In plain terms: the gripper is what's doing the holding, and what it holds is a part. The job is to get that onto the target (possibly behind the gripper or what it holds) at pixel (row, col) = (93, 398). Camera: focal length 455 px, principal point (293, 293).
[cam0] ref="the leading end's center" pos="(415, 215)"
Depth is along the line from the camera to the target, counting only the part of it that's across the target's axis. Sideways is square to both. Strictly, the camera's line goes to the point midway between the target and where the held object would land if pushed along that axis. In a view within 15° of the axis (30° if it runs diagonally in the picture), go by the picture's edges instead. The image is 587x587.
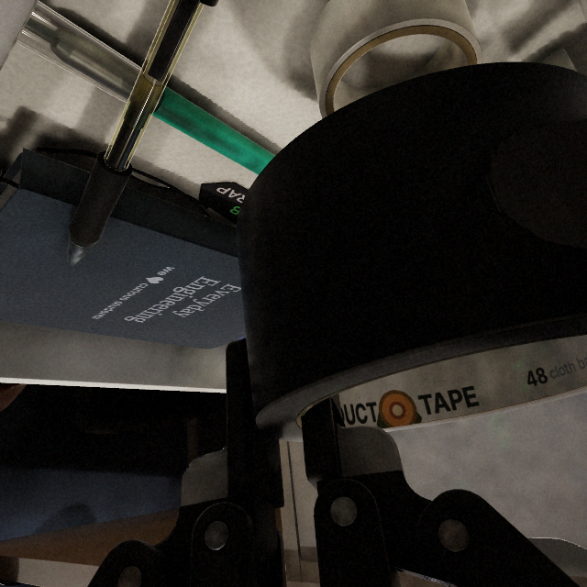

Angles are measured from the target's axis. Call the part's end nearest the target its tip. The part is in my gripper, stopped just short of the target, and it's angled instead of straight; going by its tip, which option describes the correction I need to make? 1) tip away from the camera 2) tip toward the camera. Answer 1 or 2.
2
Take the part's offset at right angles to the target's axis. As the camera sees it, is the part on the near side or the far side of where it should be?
the far side
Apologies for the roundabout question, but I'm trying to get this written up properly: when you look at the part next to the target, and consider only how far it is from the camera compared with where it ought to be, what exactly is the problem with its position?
It's too far from the camera
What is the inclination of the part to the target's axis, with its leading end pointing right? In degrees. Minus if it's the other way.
-3
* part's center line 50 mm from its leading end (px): (470, 398)
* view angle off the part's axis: 60°
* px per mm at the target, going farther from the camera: 2.3
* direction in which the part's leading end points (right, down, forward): [-0.15, -0.90, 0.40]
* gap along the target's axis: 40 mm
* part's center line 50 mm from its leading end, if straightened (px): (459, 401)
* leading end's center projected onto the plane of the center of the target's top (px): (387, 99)
